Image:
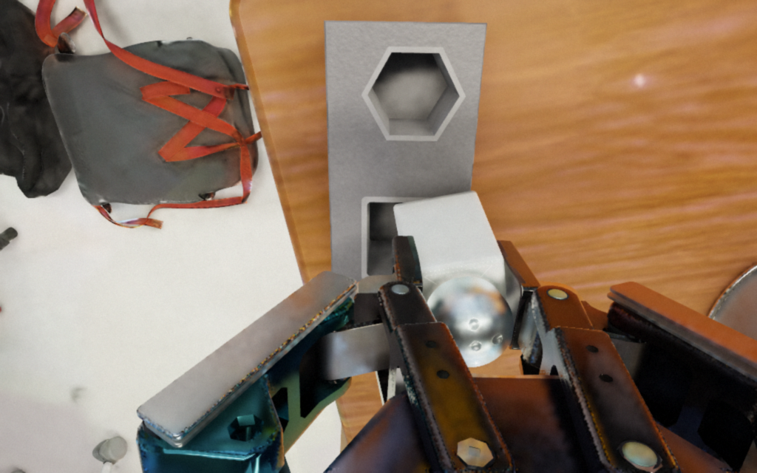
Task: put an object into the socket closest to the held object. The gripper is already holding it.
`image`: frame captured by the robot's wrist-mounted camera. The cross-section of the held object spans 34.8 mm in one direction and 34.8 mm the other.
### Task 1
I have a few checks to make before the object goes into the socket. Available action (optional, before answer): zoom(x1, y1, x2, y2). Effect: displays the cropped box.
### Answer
zoom(280, 160, 580, 460)
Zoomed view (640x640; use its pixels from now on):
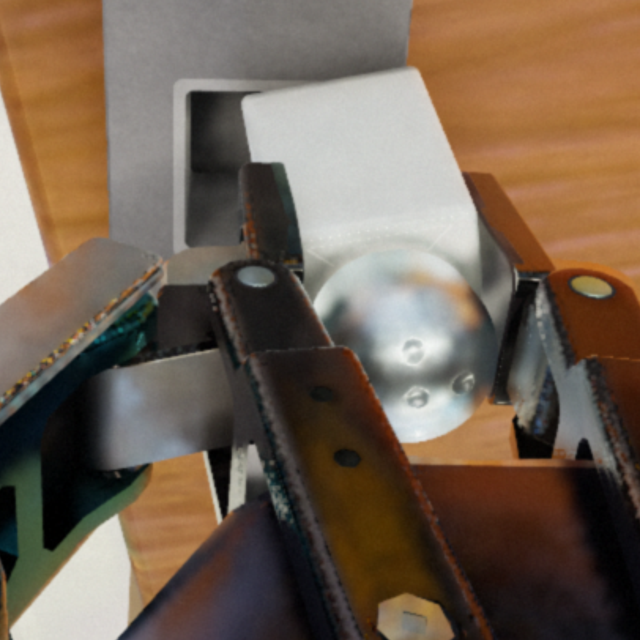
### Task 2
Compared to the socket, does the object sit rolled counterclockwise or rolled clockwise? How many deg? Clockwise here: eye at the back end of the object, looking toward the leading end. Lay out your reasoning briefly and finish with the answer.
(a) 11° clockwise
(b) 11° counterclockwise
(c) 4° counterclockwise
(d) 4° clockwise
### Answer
Across its leading end, its midline runs from [254, 174] to [426, 144]
Matched to the socket, that would run from [253, 158] to [426, 160]
So it's rolled about 11° counterclockwise
Answer: b
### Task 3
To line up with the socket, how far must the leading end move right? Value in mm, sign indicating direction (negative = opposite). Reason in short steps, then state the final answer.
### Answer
Leading end at [339, 159], socket at [271, 173]
Gap along the axis ≈ 2.4 mm
Pushed straight in, it lands at [338, 155]
Its miss has a component of 69.5 px right
Scale that way ≈ 4.92 px/mm
Offset = 69.5 / 4.92 = 14.1 mm
Answer: -14.1
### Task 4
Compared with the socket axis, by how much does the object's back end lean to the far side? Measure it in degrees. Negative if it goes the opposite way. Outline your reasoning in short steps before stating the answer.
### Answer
Leading end at [339, 159]
50 mm back along its center line: [380, 284]
If it were straight, that would be at [374, 288]
The difference has a component of 2.9 px to the near side
At about 5.55 px/mm, that's 2.9 / 5.55 = 0.5 mm
Its back end leans asin(0.5 / 50) = 1° that way, so its leading end points to the far side
Answer: -1
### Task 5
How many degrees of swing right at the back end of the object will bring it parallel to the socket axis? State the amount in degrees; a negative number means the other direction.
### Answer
-1
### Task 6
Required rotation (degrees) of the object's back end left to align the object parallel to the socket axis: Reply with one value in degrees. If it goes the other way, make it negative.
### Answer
1
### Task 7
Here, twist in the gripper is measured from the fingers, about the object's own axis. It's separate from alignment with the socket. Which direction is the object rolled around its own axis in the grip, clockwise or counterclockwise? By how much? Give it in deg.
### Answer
Counterclockwise, 13°
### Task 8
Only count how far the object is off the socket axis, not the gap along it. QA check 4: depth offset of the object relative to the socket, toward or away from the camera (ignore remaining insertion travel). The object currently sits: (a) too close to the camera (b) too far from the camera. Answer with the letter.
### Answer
a
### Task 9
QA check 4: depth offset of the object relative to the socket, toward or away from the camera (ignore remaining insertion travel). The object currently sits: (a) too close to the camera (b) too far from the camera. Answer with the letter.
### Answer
a
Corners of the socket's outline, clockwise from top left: [185, 90], [364, 93], [351, 250], [184, 247]
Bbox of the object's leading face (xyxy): [239, 62, 434, 249]
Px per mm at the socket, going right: 4.9
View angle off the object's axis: 24°
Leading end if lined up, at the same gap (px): [271, 178]
